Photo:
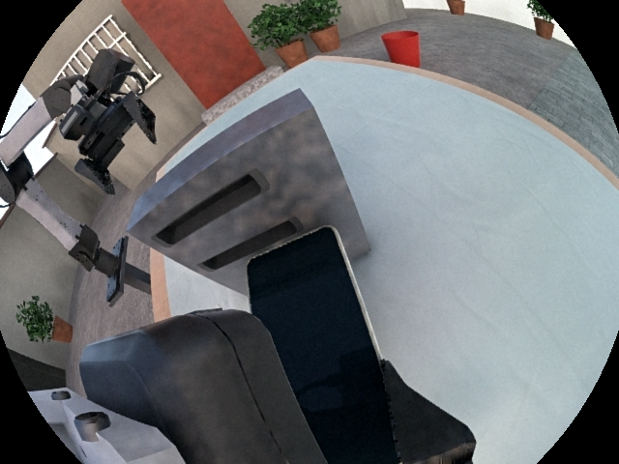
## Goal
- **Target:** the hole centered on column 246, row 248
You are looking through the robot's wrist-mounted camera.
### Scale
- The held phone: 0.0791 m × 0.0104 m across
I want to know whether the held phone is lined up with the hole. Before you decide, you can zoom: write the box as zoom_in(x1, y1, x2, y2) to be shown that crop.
zoom_in(100, 104, 460, 464)
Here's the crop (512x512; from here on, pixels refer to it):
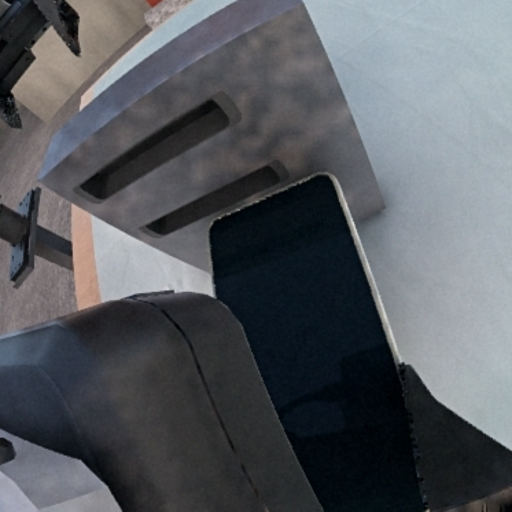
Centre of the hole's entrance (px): (208, 205)
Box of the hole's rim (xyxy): [145, 166, 279, 234]
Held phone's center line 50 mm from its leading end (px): (286, 284)
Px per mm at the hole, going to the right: 1.8
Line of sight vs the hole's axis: 55°
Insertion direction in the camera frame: [-0.23, -0.78, 0.59]
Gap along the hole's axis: 1.4 mm
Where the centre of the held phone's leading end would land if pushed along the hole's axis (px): (267, 197)

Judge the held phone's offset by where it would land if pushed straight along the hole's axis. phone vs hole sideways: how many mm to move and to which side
32.8 mm, left

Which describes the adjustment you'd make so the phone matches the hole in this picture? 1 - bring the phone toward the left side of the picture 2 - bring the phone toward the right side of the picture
1

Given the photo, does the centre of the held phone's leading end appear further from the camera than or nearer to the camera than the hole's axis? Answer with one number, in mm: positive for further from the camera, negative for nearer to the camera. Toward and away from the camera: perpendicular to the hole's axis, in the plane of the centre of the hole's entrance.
0.7

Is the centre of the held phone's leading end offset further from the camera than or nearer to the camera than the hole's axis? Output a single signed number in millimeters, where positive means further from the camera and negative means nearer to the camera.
0.7

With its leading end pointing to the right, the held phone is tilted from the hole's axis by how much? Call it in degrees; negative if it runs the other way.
0

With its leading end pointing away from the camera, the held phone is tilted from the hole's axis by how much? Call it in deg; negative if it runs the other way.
0

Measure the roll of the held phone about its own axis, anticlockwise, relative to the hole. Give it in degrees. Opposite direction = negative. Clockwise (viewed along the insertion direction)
-1
